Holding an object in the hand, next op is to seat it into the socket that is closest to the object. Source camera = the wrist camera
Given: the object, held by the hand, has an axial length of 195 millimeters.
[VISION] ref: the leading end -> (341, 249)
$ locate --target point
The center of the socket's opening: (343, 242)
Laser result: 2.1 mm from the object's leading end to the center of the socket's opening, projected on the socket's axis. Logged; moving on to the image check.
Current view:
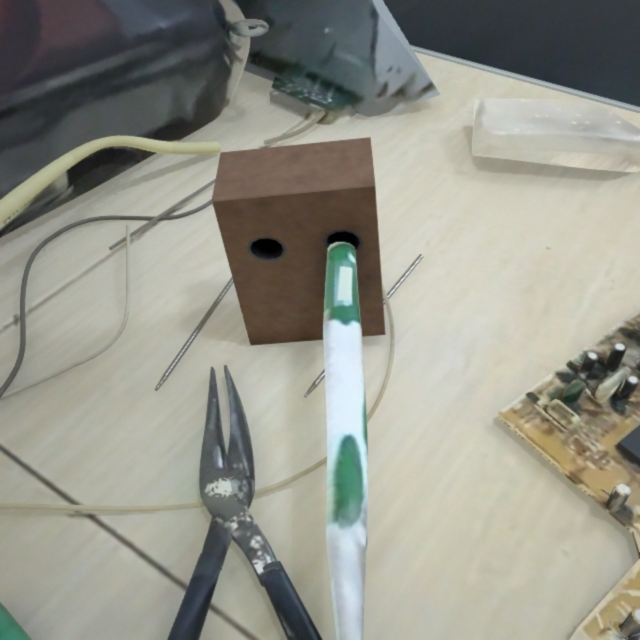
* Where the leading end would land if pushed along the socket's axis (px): (341, 246)

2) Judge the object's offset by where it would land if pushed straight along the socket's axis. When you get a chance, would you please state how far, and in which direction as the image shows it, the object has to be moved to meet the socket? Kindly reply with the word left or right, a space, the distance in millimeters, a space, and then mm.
right 0.7 mm

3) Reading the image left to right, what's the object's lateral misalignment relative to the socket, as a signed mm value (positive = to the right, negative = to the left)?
-0.7 mm
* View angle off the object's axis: 45.9 deg
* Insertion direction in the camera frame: [0.00, -0.70, 0.71]

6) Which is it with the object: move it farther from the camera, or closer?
Move it closer to the camera, 2.1 mm.

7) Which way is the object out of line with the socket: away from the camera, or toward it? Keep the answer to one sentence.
It is out of line away from the camera.

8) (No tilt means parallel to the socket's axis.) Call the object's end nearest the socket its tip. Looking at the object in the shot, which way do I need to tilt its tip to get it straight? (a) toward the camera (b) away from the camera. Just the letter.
b

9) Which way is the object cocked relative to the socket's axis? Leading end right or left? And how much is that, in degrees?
Right, 0.7 deg

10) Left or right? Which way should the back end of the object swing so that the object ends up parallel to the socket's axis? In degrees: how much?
Right, 0.7 deg
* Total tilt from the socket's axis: 7.1 deg
